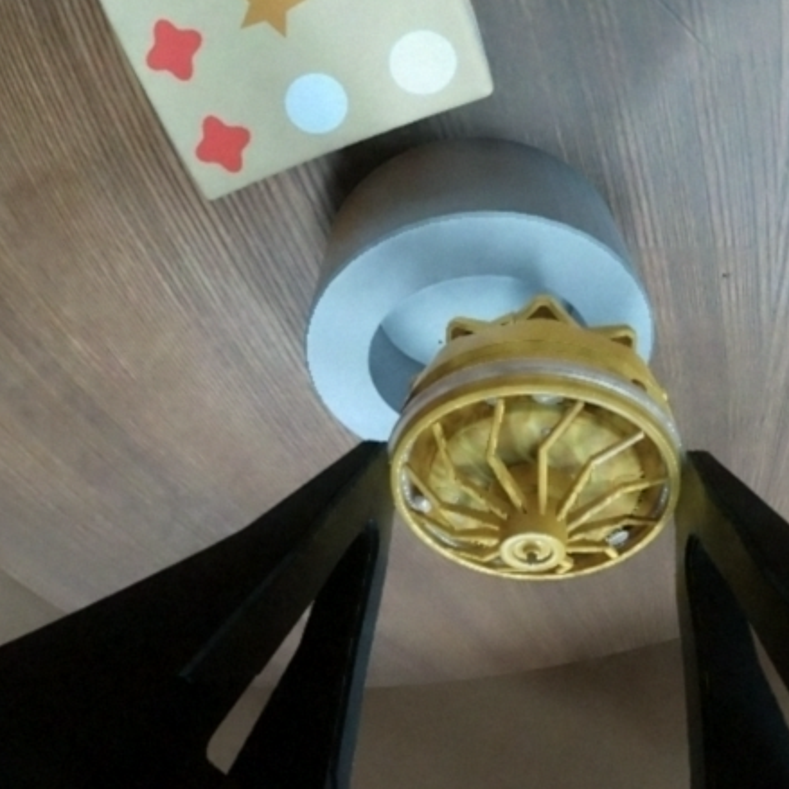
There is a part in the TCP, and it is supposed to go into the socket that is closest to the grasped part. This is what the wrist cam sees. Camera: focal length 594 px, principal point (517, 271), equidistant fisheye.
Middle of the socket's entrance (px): (481, 366)
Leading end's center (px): (537, 405)
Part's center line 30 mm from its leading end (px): (532, 523)
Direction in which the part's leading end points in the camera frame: [0.05, -0.44, 0.89]
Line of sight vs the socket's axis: 45.7°
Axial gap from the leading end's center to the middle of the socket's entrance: 19.9 mm
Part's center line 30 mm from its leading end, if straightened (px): (561, 539)
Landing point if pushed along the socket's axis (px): (525, 337)
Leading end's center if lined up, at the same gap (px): (488, 435)

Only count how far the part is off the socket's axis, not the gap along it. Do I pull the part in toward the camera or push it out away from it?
Push it out away from the camera, 7.6 mm.

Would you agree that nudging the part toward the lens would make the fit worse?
Yes

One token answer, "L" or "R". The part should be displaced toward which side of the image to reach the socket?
L

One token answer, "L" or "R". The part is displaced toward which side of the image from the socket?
R

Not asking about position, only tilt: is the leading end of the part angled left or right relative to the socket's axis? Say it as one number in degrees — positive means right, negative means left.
+8.2

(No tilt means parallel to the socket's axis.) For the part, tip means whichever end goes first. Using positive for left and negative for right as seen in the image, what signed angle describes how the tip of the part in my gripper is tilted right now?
-8.2°

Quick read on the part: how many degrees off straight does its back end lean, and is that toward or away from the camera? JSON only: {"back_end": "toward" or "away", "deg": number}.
{"back_end": "toward", "deg": 10.9}
